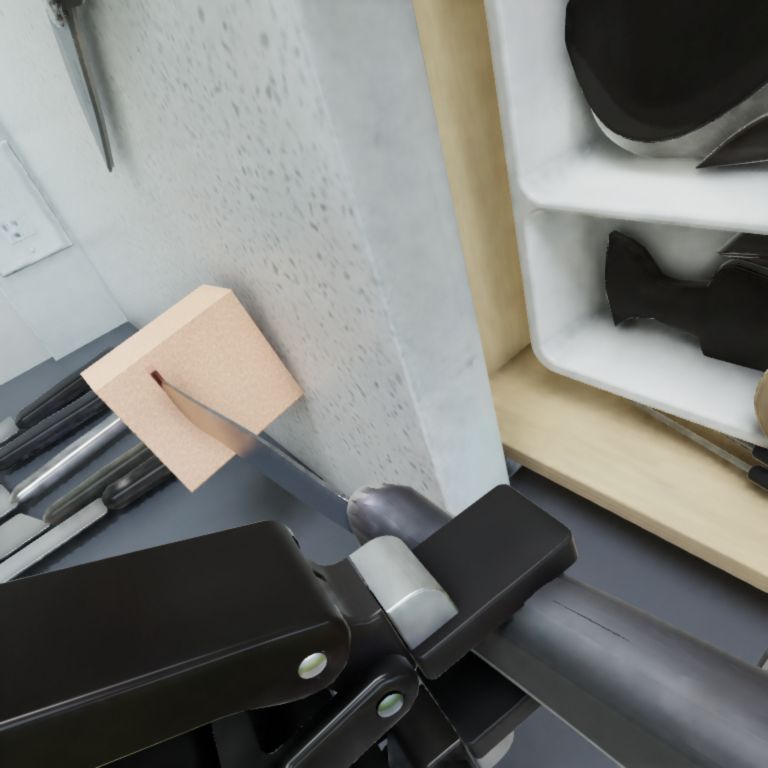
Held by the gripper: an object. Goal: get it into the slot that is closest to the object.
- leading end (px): [171, 398]
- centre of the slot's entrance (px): [172, 395]
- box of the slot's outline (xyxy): [149, 369, 194, 419]
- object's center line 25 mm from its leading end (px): [189, 410]
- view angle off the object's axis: 23 degrees
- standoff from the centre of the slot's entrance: 0 mm
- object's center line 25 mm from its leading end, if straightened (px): [186, 410]
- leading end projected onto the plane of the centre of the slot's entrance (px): [170, 397]
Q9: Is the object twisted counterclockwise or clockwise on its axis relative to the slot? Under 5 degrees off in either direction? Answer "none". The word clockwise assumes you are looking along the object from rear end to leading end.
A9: none
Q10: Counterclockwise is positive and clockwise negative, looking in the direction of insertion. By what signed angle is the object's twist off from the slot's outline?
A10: -3°
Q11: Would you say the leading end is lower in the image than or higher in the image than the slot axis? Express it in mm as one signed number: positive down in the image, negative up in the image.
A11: 1
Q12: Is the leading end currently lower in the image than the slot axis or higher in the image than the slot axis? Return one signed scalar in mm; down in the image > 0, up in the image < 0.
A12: 1
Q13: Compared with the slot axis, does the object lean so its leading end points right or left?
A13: left
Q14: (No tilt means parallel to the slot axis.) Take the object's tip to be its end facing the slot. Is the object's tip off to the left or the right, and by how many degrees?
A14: The left, 4°
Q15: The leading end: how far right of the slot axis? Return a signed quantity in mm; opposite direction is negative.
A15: -1
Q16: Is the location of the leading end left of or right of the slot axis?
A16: left
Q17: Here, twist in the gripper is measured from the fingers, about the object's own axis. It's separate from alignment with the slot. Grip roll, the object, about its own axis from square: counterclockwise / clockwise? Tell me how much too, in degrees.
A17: 2 degrees counterclockwise
